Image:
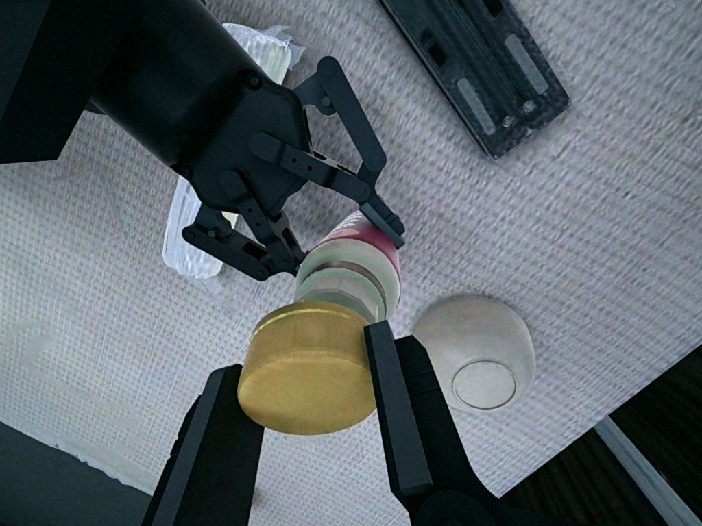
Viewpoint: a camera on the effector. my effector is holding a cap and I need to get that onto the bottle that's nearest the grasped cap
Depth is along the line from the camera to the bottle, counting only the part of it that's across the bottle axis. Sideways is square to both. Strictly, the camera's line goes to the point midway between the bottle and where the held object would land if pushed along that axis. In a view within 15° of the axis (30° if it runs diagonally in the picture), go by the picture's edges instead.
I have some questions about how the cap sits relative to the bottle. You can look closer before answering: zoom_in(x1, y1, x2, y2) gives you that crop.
zoom_in(210, 240, 420, 450)
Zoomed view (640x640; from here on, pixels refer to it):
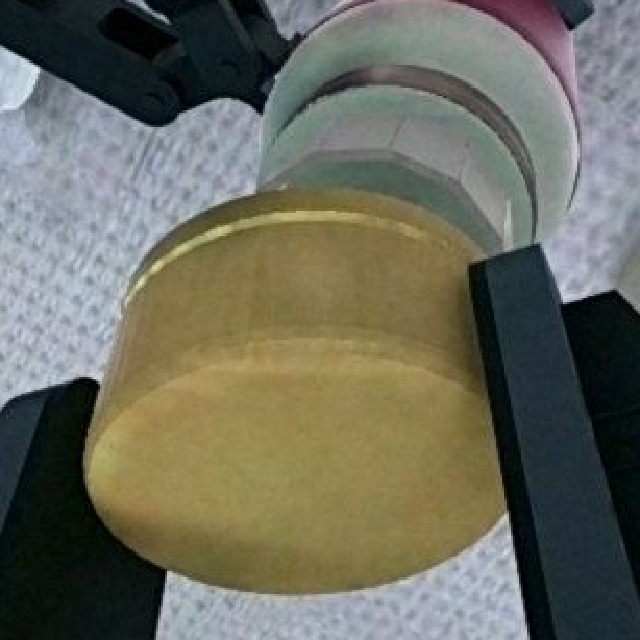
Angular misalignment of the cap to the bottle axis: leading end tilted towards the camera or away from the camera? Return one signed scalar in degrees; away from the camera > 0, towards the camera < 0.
-10
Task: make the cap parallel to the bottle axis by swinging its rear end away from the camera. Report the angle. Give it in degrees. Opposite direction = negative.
-10
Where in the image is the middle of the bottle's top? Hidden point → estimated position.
(370, 277)
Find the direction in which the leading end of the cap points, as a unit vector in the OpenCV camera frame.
[-0.07, -0.55, 0.83]
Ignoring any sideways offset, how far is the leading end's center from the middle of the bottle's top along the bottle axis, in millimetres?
13.1 mm
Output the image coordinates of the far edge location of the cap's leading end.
(267, 435)
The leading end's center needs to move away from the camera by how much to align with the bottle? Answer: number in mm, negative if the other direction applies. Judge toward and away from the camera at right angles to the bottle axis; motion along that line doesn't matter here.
0.7
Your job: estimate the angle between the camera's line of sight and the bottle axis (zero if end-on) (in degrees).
34 deg
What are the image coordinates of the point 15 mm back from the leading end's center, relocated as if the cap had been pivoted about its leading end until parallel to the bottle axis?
(274, 429)
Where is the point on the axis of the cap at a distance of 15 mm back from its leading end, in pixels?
(311, 460)
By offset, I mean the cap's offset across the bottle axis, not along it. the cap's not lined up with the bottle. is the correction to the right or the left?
to the right
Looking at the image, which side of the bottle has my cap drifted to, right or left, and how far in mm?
Left, 3.3 mm
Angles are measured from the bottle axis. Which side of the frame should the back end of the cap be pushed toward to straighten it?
Left
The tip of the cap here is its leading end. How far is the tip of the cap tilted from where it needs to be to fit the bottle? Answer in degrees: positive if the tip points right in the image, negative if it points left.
-16°
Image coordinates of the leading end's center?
(318, 327)
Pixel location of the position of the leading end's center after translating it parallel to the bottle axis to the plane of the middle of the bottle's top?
(347, 262)
